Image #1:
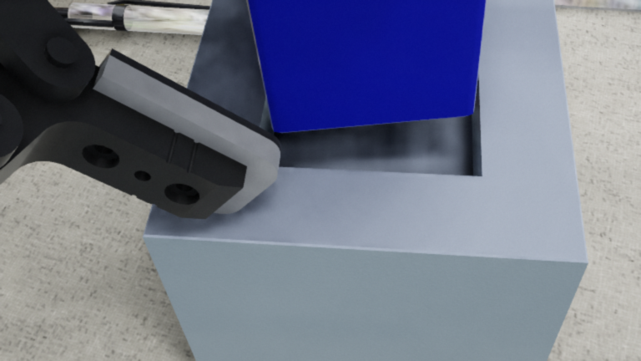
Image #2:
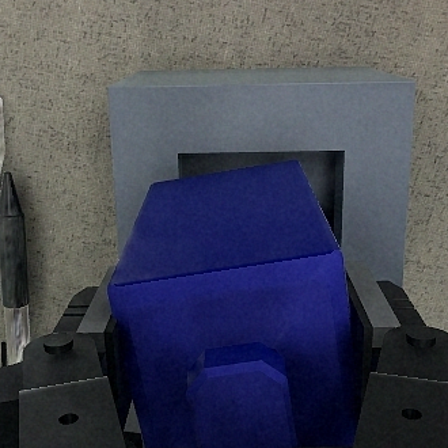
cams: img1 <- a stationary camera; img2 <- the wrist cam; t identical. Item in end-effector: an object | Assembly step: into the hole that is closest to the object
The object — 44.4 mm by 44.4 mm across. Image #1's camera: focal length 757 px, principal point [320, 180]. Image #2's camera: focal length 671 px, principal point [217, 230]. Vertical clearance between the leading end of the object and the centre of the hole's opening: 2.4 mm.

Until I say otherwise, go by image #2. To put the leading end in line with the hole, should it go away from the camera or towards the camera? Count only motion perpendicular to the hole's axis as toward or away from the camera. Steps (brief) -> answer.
Image #2: leading end at [235, 241], hole at [261, 231]
Image #1: leading end at [365, 57], hole at [372, 88]
Let g be the gap along the axis, d the offset away from image #2's camera, and s the offset to the right in image #2
s ≈ -8.0 mm
In image #2 it looks 1.5 mm out along the axis: 0.29 g + 0.95 d + 0.06 s = 1.5
In image #1 it looks 7.4 mm out along the axis: 0.7 g - 0.03 d - 0.71 s = 7.4
Solving: g = 2.5 mm, d = 1.3 mm
=> towards

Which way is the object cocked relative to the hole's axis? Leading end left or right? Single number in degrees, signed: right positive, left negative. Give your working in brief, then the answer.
Leading end at [235, 241]
50 mm back along its center line: [238, 312]
If it were straight, that would be at [239, 306]
The difference has a component of 1.3 px left
At about 4.31 px/mm, that's 1.3 / 4.31 = 0.3 mm
Its back end leans asin(0.3 / 50) = 0° that way
=> 0

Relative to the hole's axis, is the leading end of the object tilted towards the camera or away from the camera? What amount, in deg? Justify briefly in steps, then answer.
If it were straight, the object would be seen about 18° from end-on
It's seen about 19° from end-on
Its back end leans 19 - 18 = 1° away from the camera, so its leading end points towards the camera
=> towards, 1°

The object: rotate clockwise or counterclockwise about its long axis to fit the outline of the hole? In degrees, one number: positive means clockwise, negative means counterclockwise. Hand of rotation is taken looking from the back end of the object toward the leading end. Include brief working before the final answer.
Across its leading end, its midline runs from [163, 252] to [308, 229]
Matched to the hole, that would run from [162, 242] to [309, 239]
So it's rolled about 8° counterclockwise
=> 8

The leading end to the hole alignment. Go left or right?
right

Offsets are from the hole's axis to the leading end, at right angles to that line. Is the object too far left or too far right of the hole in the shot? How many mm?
Left, 8.0 mm
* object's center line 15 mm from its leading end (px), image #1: [362, 7]
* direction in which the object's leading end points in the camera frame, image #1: [0.08, 0.61, 0.79]
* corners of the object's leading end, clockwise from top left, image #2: [149, 182], [299, 158], [317, 296], [177, 317]
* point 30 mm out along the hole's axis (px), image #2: [267, 264]
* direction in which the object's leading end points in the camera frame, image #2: [0.01, -0.32, 0.95]
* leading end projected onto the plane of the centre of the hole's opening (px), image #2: [235, 238]
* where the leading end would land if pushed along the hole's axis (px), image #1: [365, 65]

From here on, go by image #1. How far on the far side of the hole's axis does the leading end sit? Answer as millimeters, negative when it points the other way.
7.9

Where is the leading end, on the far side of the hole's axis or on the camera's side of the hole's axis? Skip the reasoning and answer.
far side

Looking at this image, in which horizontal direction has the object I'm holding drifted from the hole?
To the left.

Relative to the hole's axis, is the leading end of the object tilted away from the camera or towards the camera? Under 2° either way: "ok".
ok

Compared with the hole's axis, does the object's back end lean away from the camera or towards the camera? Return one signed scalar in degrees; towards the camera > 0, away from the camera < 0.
0
